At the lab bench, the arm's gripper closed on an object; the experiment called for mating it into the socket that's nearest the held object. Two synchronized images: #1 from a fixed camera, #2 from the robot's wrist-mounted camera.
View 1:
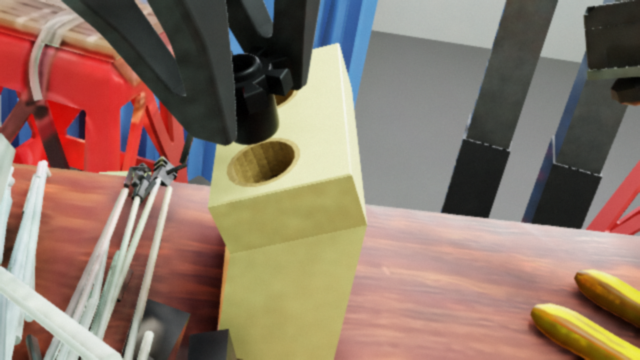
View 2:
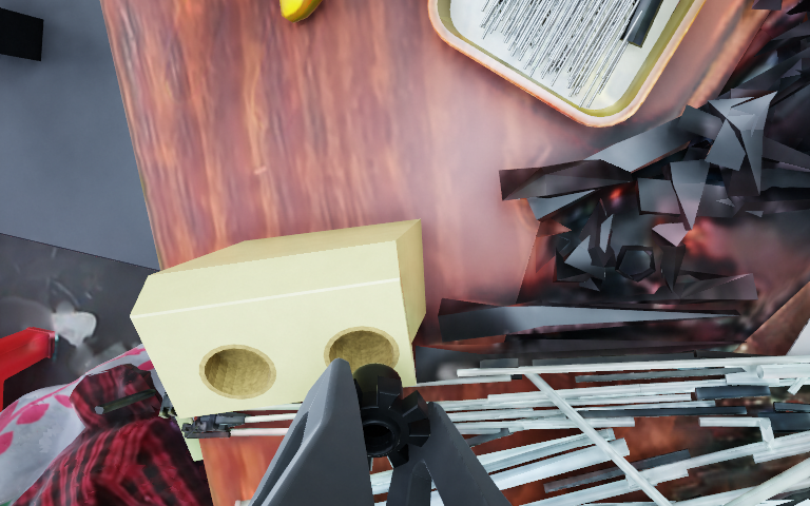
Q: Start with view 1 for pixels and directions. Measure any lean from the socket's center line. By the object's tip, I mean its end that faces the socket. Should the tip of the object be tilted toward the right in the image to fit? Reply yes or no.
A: yes

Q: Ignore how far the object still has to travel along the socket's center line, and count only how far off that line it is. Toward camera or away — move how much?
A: 4 mm away from the camera.

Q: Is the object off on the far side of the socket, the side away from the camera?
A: No

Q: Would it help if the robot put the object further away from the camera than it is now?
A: Yes

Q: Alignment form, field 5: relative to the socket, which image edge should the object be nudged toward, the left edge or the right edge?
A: Left edge

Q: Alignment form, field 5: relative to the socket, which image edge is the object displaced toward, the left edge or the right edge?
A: Right edge
